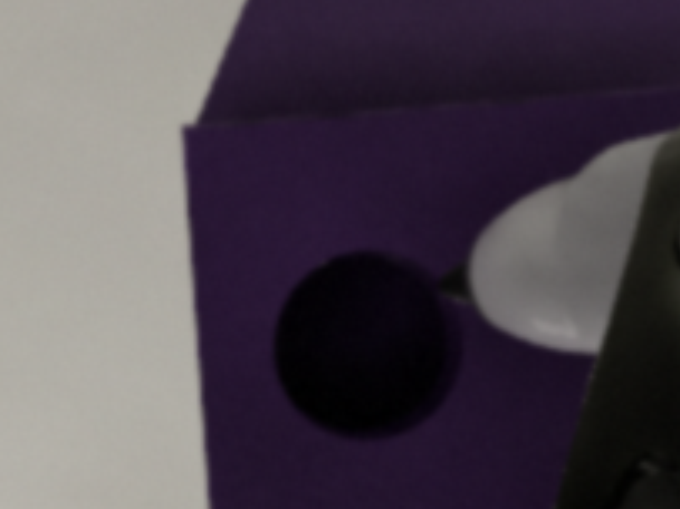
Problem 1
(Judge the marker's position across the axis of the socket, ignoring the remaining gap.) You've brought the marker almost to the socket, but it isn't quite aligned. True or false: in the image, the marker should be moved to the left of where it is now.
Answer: True
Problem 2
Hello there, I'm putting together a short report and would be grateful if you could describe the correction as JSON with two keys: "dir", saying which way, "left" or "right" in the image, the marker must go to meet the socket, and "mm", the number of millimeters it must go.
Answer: {"dir": "left", "mm": 6}
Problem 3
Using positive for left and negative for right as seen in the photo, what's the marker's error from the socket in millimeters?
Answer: -6 mm
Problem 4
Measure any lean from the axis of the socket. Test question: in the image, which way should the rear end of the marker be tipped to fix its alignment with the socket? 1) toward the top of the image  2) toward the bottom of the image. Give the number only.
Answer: 2
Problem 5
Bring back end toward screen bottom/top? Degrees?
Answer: Toward screen bottom, 3°
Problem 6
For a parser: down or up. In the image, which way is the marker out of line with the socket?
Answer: up
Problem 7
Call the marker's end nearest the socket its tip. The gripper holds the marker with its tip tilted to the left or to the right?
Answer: The tip is tilted to the left.
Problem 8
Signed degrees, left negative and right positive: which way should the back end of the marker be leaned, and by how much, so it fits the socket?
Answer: -24°
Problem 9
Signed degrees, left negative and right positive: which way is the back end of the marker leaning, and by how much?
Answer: +24°
